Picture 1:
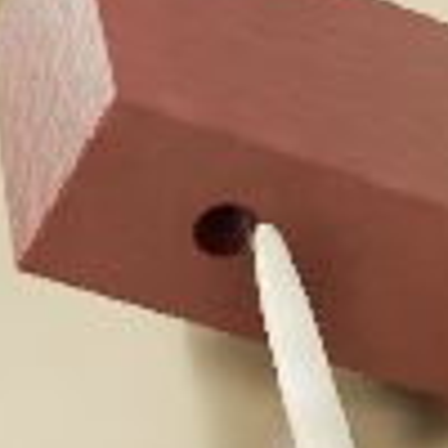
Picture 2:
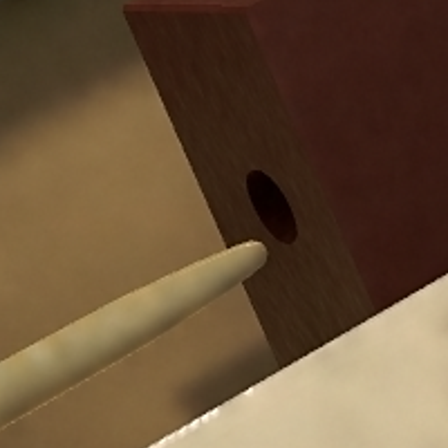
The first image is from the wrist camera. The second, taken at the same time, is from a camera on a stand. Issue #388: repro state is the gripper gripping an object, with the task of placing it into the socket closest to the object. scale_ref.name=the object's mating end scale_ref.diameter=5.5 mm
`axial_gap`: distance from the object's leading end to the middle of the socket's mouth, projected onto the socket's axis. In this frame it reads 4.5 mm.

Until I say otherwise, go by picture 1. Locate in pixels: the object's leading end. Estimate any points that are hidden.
(264, 229)
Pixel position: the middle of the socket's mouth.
(226, 230)
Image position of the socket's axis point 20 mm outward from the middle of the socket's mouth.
(254, 336)
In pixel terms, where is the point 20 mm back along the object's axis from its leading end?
(293, 336)
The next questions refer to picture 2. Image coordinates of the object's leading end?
(263, 249)
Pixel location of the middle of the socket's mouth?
(271, 207)
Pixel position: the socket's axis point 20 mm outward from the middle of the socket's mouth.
(100, 303)
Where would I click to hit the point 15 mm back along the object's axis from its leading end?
(133, 321)
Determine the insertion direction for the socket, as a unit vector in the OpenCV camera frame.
[0.82, -0.46, 0.34]
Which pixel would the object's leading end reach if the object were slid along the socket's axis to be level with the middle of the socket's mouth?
(301, 227)
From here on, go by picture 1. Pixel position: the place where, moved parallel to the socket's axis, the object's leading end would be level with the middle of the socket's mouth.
(257, 207)
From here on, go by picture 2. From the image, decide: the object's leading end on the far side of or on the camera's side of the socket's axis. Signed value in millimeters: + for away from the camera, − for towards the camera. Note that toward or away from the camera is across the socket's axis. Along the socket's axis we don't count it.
-4
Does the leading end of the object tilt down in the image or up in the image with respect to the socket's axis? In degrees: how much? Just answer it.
0 degrees
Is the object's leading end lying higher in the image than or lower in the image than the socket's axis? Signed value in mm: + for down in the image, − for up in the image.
3
